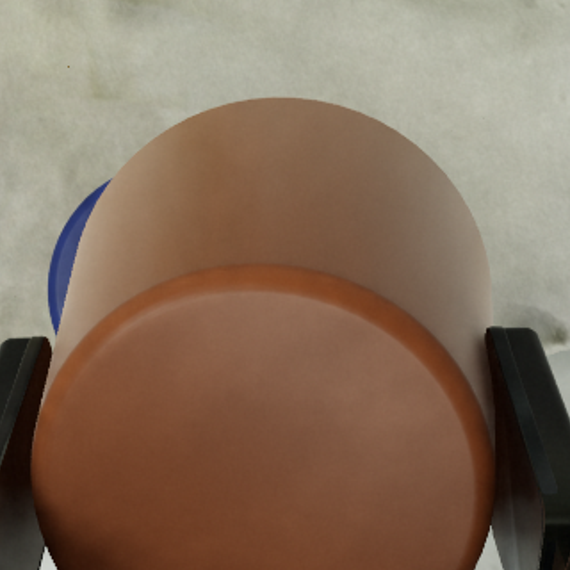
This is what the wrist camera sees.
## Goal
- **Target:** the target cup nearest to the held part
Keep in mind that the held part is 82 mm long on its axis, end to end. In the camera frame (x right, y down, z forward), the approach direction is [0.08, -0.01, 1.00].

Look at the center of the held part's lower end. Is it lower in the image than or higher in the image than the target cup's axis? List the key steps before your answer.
Leading end at [278, 308], target cup at [171, 288]
Gap along the axis ≈ 18.3 mm
Pushed straight on, it lands at [280, 310]
Its miss has a component of 22.6 px down in the image
Scale that way ≈ 4.84 px/mm
Offset = 22.6 / 4.84 = 4.7 mm
Answer: lower
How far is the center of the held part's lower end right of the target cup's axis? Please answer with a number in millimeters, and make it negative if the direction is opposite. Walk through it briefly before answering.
Leading end at [278, 308], target cup at [171, 288]
Gap along the axis ≈ 18.3 mm
Pushed straight on, it lands at [280, 310]
Its miss has a component of 109.1 px right
Scale that way ≈ 4.83 px/mm
Offset = 109.1 / 4.83 = 22.6 mm
Answer: 22.6
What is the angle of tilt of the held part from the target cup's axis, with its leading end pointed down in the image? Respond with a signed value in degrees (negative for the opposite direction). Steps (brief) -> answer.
Leading end at [278, 308]
50 mm back along its center line: [268, 400]
If it were straight, that would be at [269, 299]
The difference has a component of 101.9 px down in the image
At about 7.06 px/mm, that's 101.9 / 7.06 = 14.4 mm
Its back end leans asin(14.4 / 50) = 17° that way, so its leading end points up in the image
Answer: -17
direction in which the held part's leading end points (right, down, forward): [0.08, -0.30, 0.95]
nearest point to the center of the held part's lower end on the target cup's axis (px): [159, 284]
